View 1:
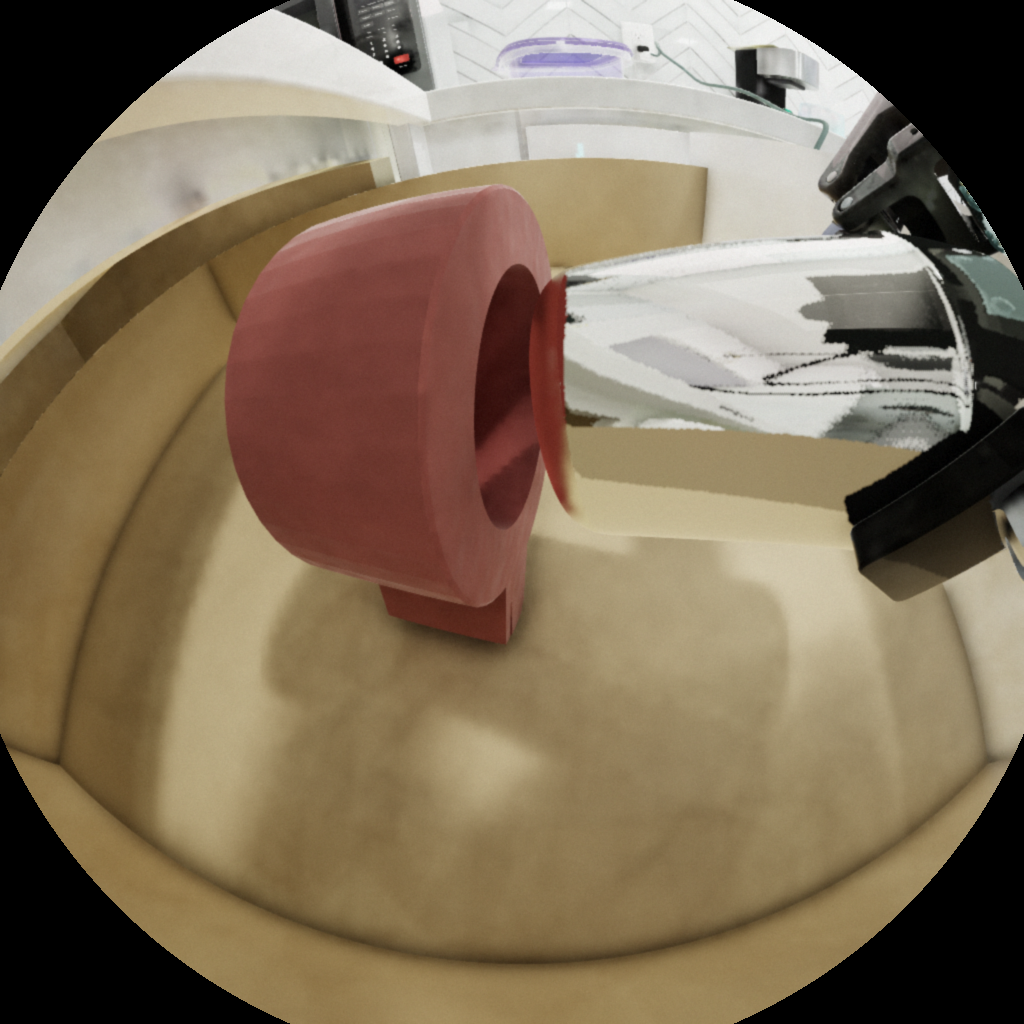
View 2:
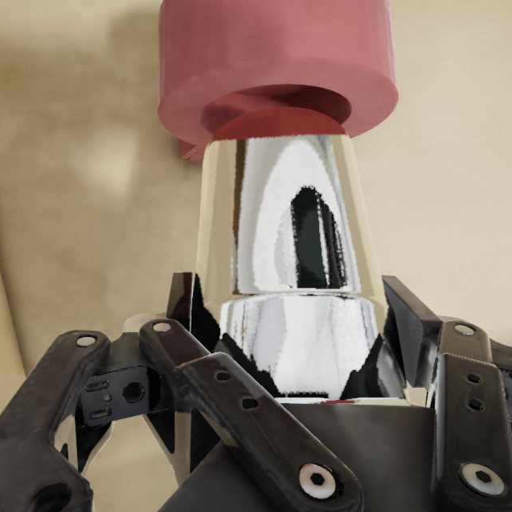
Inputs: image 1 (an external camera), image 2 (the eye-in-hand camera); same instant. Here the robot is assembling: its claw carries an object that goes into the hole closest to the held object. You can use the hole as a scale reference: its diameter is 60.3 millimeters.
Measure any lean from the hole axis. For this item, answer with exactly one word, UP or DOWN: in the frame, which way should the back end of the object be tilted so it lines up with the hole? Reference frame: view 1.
DOWN
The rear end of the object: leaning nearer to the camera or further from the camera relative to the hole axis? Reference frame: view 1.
Nearer
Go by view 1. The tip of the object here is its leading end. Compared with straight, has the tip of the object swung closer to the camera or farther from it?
farther
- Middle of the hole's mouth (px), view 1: (522, 397)
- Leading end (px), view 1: (574, 402)
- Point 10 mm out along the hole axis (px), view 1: (565, 401)
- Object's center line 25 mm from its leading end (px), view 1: (687, 393)
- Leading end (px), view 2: (275, 147)
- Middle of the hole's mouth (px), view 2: (274, 118)
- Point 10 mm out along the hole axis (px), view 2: (274, 142)
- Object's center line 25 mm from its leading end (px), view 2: (279, 203)
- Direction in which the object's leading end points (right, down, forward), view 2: [0.00, -0.91, 0.41]
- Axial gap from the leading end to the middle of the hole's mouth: 11.8 mm
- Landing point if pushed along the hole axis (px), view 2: (274, 118)
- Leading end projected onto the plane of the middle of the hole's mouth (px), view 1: (522, 397)
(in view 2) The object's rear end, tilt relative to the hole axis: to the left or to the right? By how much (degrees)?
2 deg right
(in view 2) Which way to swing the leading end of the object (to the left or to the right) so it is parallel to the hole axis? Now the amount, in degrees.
2 deg right
